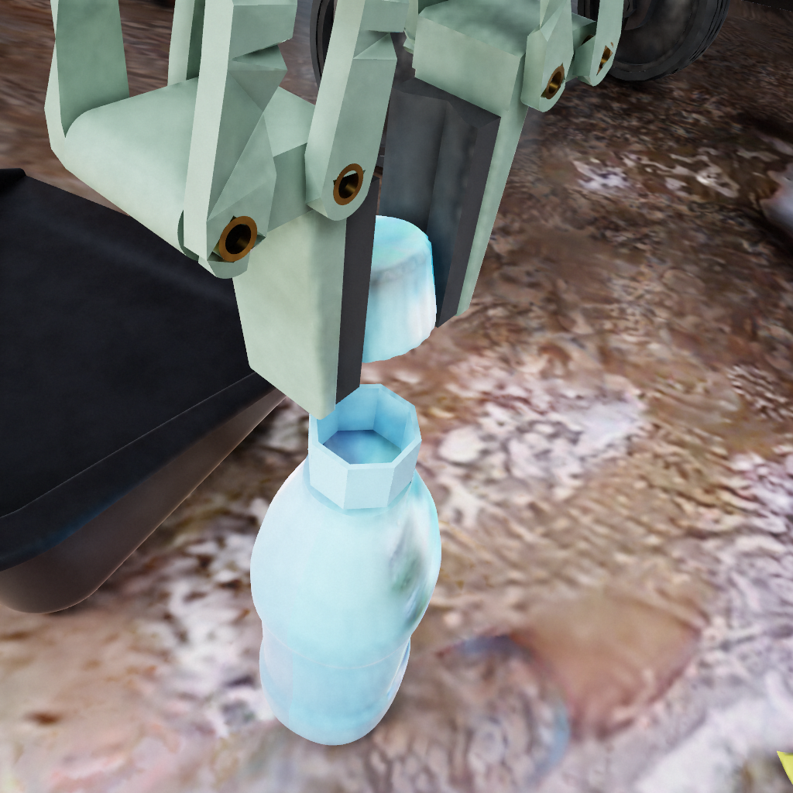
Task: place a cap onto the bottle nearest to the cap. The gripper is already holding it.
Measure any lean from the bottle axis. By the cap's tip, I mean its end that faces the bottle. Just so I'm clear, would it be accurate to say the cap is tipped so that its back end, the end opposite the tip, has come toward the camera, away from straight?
No
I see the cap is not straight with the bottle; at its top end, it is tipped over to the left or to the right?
It is tipped to the left.
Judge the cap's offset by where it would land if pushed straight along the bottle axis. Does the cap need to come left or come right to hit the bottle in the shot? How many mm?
Right, 2.6 mm
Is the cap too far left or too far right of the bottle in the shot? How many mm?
Left, 2.6 mm
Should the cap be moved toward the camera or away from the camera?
toward the camera
